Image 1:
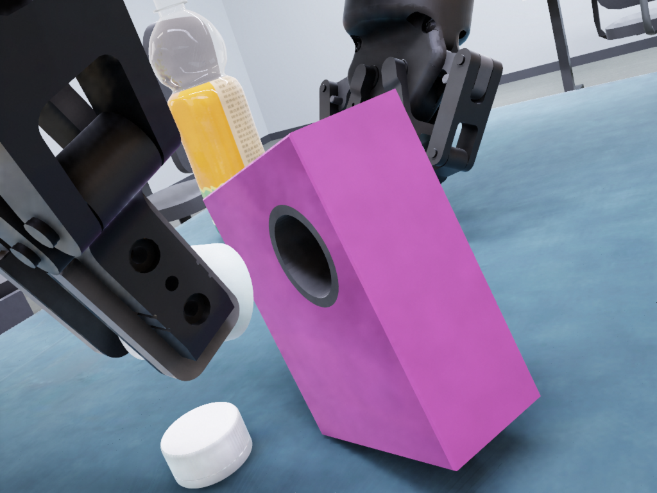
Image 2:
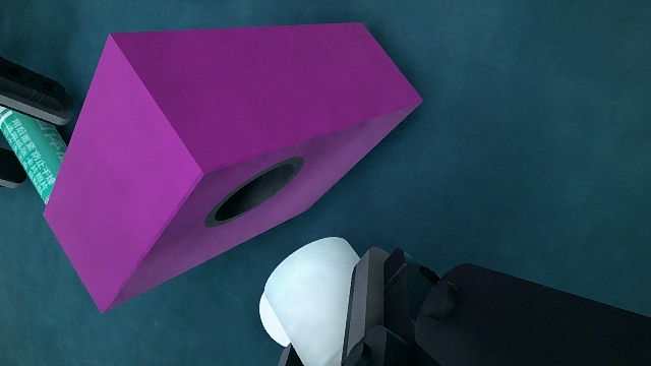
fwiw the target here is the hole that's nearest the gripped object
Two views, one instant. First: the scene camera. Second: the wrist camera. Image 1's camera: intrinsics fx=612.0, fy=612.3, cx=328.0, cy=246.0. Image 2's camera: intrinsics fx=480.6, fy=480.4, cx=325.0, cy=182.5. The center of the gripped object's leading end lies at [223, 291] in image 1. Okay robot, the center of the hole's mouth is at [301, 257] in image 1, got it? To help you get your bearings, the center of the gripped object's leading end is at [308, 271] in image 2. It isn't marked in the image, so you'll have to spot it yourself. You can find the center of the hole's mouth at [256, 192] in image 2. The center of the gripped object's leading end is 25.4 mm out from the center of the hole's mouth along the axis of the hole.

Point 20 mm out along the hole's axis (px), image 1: [242, 289]
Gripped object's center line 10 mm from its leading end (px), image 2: [328, 301]
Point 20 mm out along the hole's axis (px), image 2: [298, 253]
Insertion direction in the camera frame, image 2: [-0.58, -0.80, 0.17]
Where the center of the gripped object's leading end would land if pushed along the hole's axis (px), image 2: [253, 191]
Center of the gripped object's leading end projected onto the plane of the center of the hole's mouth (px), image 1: [301, 249]

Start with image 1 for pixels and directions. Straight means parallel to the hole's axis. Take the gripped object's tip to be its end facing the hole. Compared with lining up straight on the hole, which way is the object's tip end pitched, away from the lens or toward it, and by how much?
Away from the lens, 19.2°

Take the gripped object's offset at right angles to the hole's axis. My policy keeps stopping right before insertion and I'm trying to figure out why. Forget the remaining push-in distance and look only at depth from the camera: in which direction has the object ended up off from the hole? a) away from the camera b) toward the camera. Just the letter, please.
b

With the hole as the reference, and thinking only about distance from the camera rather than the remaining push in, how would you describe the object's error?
Closer to the camera than the target

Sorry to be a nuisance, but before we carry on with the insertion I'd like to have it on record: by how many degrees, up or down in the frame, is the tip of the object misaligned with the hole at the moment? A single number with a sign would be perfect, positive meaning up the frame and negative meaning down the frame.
-15.5°

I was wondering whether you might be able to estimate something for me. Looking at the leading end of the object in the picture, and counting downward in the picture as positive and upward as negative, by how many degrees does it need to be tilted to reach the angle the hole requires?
-15.5°

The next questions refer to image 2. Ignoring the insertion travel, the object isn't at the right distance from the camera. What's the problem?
It's too close to the camera.

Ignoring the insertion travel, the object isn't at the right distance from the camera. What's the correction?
Move it farther from the camera.
